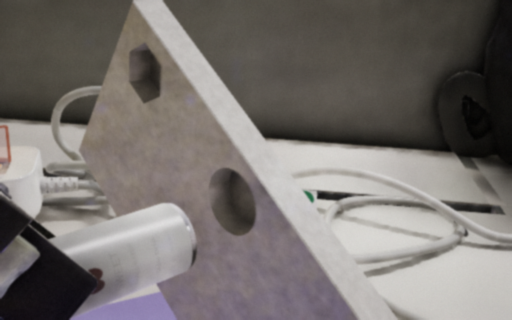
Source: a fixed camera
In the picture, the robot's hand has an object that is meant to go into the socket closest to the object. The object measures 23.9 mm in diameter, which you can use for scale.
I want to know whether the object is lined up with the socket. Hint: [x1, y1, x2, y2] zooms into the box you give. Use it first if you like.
[50, 70, 300, 320]
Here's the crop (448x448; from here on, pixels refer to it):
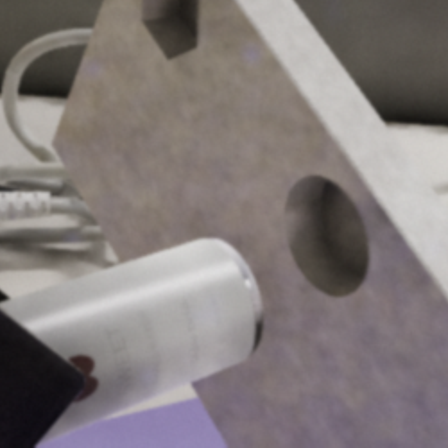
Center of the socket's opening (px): (324, 236)
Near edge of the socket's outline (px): (362, 221)

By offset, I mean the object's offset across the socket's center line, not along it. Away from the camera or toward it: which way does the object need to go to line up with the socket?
toward

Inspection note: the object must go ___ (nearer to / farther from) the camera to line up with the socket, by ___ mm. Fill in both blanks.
Nearer to, 5.0 mm
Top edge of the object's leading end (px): (211, 237)
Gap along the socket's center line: 21.7 mm
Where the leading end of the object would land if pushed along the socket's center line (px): (318, 263)

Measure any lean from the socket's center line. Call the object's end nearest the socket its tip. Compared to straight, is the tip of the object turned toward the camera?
Yes
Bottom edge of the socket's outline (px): (346, 296)
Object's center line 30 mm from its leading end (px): (82, 350)

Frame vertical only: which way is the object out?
Toward the bottom

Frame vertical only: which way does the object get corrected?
Toward the top
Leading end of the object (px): (231, 296)
